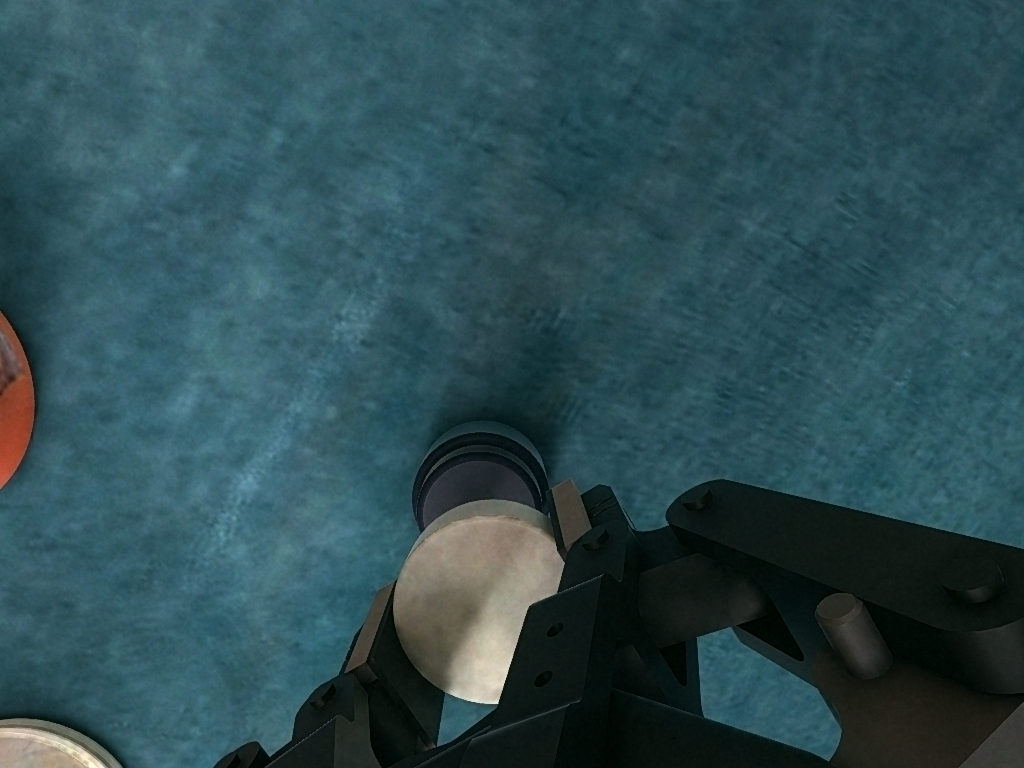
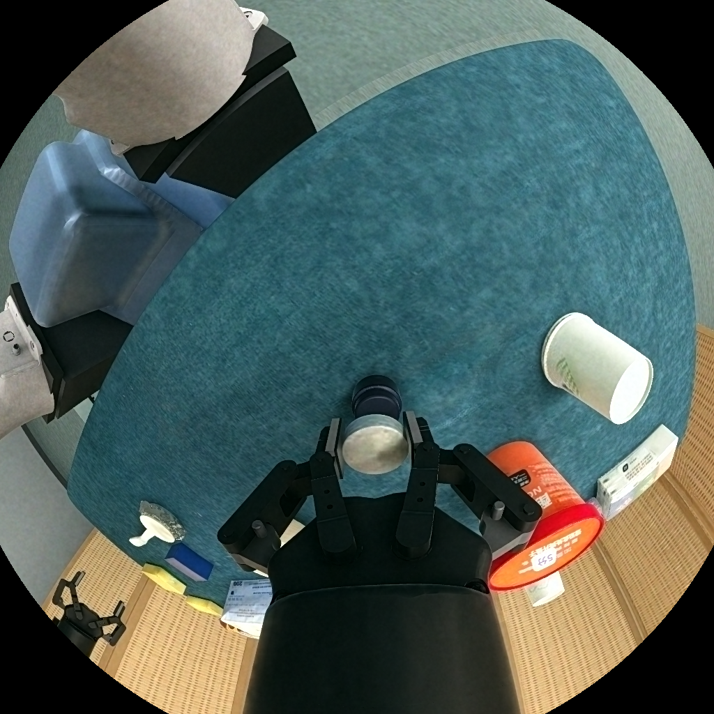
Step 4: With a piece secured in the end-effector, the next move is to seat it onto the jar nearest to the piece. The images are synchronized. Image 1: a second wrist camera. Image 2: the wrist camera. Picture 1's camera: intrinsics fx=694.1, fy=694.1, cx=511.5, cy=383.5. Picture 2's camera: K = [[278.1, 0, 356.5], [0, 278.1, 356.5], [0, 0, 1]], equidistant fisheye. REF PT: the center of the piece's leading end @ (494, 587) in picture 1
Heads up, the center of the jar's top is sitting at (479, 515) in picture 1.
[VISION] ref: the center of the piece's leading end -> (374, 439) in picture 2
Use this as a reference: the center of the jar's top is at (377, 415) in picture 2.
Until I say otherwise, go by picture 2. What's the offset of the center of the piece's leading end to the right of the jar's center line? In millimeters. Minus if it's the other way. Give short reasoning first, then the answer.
Leading end at (374, 439), jar at (377, 415)
Gap along the axis ≈ 35.8 mm
Pushed straight on, it lands at (373, 409)
Its miss has a component of 3.1 px left
Scale that way ≈ 1.35 px/mm
Offset = 3.1 / 1.35 = 2.3 mm
=> -2.3

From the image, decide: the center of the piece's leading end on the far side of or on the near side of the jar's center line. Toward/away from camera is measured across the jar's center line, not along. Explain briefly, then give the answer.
Picture 2: leading end at (374, 439), jar at (377, 415)
Picture 1: leading end at (494, 587), jar at (479, 515)
Let g be the gap along the axis, d the offset away from picture 2's camera, and s the offset to the right in picture 2
s ≈ -2.3 mm
In picture 2 it looks 14.8 mm out along the axis: 0.54 g + 0.84 d + 0.01 s = 14.8
In picture 1 it looks 15.1 mm out along the axis: 0.33 g - 0.78 d + 0.53 s = 15.1
Solving: g = 36.2 mm, d = -5.6 mm
=> Near side

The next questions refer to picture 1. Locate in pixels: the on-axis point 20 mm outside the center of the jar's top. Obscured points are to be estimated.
(476, 543)

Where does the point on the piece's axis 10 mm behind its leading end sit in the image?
(491, 606)

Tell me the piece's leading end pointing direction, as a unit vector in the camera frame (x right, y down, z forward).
[0.03, -0.11, 0.99]

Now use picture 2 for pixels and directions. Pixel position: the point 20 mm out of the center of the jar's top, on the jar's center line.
(377, 431)

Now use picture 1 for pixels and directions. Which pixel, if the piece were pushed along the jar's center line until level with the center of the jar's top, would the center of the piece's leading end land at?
(496, 529)

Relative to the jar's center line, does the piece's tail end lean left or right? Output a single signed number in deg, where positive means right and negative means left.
-2

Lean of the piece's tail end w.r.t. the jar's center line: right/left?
Left

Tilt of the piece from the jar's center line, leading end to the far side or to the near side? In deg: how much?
Far side, 2°

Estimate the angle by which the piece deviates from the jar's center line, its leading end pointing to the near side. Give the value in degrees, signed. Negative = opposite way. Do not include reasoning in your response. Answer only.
-2
